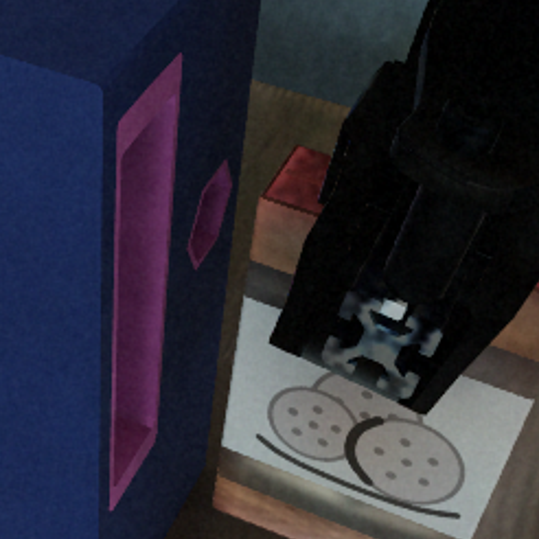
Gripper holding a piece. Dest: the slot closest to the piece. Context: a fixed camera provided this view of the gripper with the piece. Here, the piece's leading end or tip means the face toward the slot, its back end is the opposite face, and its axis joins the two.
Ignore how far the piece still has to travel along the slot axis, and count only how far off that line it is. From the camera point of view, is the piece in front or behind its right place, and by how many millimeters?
In front, 2.3 mm
